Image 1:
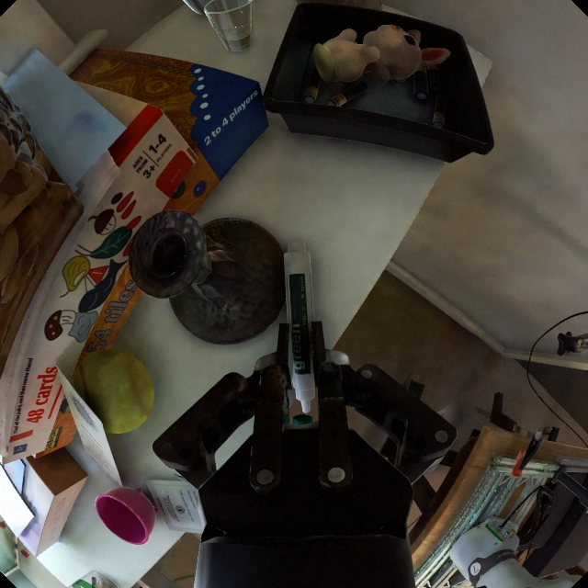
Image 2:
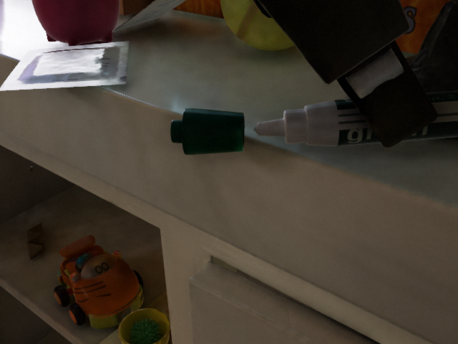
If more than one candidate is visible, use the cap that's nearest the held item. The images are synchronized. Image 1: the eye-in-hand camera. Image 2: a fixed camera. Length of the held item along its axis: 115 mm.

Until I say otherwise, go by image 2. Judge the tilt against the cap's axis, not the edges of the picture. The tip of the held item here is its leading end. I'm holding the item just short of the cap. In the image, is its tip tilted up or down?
Down

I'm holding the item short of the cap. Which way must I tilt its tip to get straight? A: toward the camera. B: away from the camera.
B

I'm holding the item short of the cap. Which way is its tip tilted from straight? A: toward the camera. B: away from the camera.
A
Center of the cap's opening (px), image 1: x=302, y=417
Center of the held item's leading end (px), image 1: x=306, y=413
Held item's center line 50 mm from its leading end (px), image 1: x=302, y=342
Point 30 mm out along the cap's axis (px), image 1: x=303, y=376
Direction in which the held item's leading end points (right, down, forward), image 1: [0.06, 1.00, -0.02]
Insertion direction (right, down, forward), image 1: [-0.01, 1.00, -0.08]
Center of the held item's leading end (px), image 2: x=253, y=129
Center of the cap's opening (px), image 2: x=243, y=132
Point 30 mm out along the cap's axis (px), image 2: x=321, y=133
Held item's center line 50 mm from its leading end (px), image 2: x=385, y=119
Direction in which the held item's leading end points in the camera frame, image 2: [-1.00, 0.07, 0.05]
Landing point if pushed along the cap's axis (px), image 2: x=243, y=129
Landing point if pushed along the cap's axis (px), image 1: x=306, y=419

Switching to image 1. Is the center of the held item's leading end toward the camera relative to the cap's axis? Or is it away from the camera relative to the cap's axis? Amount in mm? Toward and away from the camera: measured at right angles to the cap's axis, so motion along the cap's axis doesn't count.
Toward, 2.6 mm

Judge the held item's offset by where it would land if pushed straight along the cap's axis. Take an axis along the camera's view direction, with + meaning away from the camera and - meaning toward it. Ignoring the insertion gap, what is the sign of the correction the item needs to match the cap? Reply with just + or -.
+

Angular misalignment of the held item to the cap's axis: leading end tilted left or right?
Right

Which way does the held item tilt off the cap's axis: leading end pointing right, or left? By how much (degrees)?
Right, 4 deg

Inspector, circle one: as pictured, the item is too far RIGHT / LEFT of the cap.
Right

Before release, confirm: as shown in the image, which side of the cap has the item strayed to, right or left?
Right
